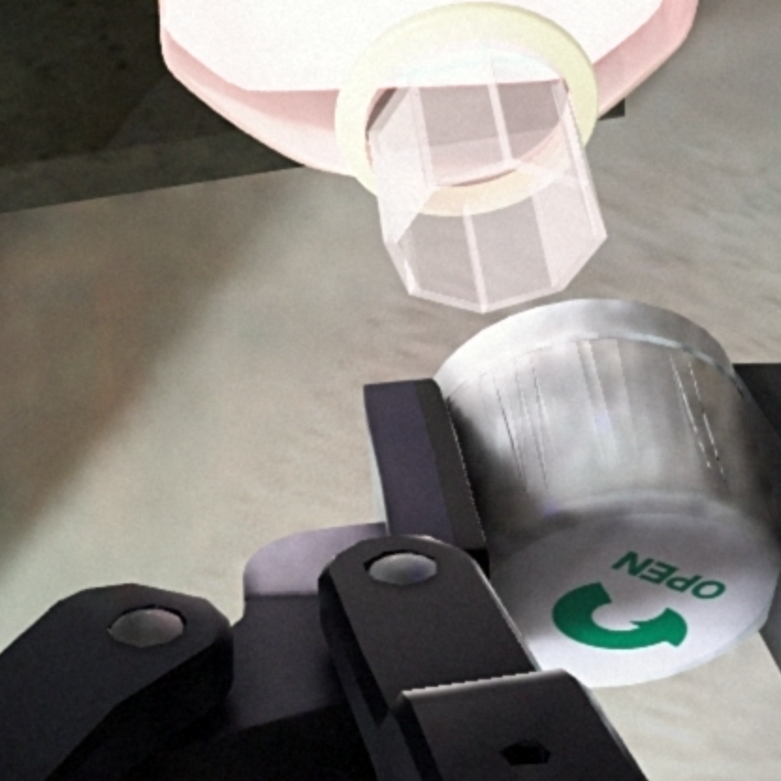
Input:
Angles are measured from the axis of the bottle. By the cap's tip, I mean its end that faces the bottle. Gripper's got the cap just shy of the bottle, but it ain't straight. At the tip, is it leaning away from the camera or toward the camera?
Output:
Away
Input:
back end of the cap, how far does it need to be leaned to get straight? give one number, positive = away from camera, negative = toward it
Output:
+3°
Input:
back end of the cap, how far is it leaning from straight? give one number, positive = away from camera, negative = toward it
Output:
-3°
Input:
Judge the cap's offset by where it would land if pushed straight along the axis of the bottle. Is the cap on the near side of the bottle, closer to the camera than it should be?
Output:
Yes
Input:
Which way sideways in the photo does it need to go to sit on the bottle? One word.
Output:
left
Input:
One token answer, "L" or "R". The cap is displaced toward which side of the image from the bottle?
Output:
R
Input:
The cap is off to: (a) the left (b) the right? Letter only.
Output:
b
